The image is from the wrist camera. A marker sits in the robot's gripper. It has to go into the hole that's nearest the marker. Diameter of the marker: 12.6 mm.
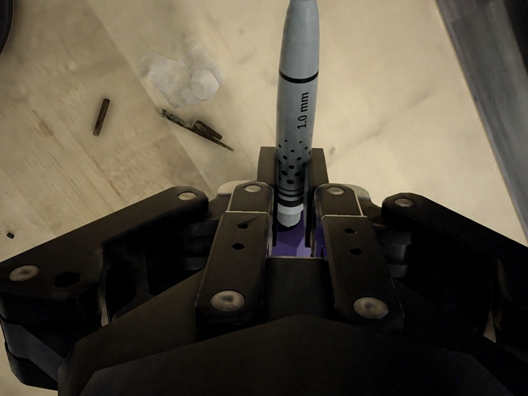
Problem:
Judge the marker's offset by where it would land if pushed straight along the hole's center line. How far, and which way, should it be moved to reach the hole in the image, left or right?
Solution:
3 mm left

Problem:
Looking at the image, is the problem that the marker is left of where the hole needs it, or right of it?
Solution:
It's right of it.

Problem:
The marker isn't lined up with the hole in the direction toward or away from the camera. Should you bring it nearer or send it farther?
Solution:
Farther

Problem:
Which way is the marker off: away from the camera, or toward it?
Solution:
toward

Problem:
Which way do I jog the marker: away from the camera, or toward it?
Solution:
away

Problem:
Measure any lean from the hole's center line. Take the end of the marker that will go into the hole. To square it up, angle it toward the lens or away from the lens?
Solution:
Toward the lens

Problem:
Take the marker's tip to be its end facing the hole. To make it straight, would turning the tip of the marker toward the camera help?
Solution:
Yes
